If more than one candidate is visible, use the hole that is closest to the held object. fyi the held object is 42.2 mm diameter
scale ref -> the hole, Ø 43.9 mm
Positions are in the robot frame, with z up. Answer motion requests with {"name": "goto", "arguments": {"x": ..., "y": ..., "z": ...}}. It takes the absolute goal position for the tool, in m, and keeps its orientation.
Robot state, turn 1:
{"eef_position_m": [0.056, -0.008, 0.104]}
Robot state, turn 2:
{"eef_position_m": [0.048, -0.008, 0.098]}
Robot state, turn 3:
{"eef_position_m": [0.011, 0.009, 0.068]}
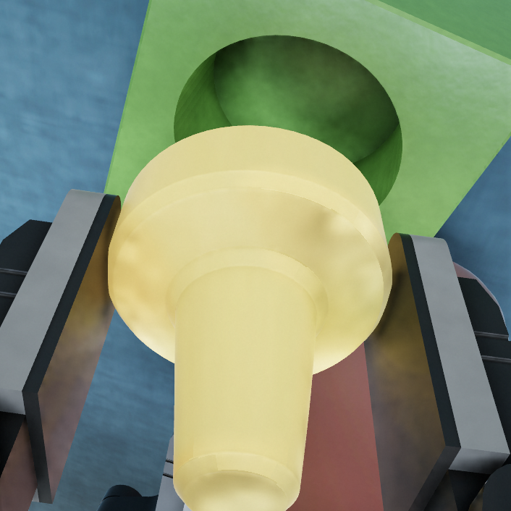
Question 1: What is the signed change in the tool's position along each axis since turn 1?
[-0.045, 0.017, -0.036]
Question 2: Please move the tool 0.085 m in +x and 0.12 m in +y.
{"name": "goto", "arguments": {"x": 0.096, "y": 0.129, "z": 0.068}}
